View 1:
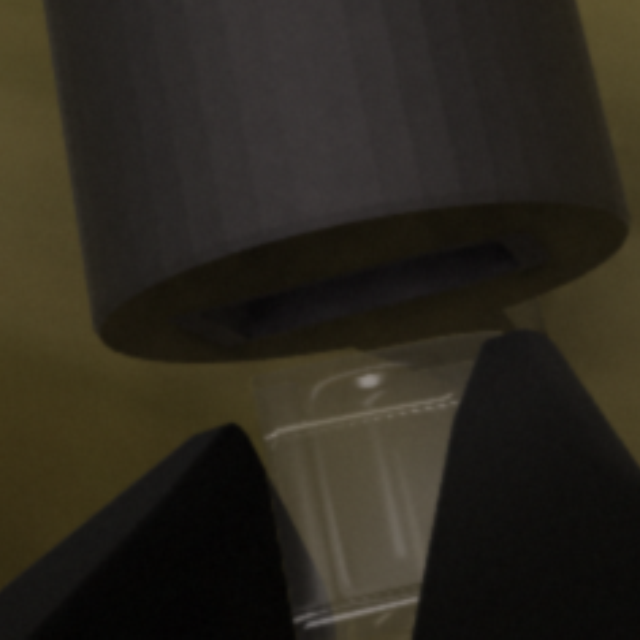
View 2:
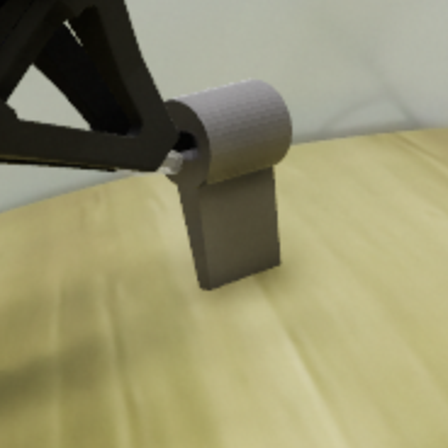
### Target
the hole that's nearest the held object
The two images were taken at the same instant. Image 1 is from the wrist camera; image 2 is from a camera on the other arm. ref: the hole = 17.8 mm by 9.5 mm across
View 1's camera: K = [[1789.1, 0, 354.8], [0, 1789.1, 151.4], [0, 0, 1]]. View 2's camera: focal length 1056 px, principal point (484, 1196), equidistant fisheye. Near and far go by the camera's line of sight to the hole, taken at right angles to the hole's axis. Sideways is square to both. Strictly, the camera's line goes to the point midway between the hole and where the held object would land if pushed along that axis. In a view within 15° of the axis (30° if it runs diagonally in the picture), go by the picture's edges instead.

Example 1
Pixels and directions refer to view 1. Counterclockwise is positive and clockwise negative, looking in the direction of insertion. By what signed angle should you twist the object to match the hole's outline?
+14°
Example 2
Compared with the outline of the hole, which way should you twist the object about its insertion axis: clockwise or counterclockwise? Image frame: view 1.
Twist it counterclockwise.
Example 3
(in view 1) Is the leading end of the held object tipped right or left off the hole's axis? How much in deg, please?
left, 1°
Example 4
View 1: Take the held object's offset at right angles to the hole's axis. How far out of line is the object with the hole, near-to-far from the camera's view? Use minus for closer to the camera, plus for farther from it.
+3.7 mm
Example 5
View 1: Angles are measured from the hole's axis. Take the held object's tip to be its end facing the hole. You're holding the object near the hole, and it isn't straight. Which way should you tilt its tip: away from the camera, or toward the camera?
toward
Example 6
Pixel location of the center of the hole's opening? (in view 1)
(366, 291)
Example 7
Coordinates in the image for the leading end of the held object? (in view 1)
(381, 368)
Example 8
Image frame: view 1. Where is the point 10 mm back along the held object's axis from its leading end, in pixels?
(416, 522)
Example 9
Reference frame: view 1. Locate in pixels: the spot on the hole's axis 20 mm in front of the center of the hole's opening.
(436, 636)
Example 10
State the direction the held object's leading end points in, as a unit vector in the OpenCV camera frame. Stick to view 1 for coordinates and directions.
[-0.19, -0.81, 0.55]
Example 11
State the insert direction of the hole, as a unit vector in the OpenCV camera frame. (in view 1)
[-0.19, -0.93, 0.30]
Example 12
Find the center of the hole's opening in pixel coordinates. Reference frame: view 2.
(179, 144)
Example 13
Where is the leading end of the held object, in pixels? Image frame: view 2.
(168, 158)
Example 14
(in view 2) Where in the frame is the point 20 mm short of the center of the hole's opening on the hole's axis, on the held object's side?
(120, 163)
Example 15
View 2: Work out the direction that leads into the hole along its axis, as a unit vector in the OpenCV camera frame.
[0.70, -0.67, 0.25]
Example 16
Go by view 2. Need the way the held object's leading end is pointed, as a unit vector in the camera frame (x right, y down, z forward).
[0.61, -0.61, 0.51]
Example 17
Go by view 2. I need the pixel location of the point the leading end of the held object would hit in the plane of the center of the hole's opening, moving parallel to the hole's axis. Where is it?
(179, 154)
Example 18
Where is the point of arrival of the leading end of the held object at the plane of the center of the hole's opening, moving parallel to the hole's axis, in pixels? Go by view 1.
(368, 304)
